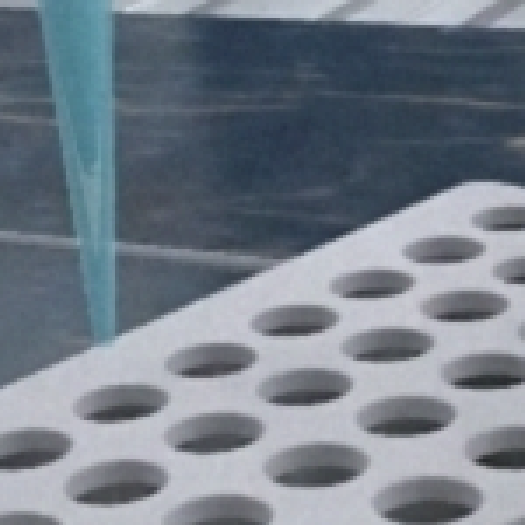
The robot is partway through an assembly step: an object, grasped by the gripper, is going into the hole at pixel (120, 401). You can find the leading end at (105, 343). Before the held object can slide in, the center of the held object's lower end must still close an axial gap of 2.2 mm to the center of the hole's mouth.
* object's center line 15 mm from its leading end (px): (89, 172)
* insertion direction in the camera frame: [0.08, 0.94, 0.34]

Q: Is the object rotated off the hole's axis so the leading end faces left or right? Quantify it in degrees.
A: left, 1.2°
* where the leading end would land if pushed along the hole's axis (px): (108, 367)

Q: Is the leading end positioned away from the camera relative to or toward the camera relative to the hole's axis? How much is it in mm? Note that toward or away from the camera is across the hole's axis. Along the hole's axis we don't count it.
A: away, 8 mm

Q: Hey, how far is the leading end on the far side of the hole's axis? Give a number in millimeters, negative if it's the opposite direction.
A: 8
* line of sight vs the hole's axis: 67.0°
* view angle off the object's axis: 68.8°

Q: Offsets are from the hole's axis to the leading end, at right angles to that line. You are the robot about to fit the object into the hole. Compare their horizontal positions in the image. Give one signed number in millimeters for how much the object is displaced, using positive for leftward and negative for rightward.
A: +1 mm

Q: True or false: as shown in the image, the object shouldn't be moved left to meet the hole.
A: True
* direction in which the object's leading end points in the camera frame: [0.06, 0.94, 0.33]
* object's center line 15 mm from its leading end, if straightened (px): (86, 173)

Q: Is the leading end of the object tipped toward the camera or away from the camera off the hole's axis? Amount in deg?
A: toward, 0.1°
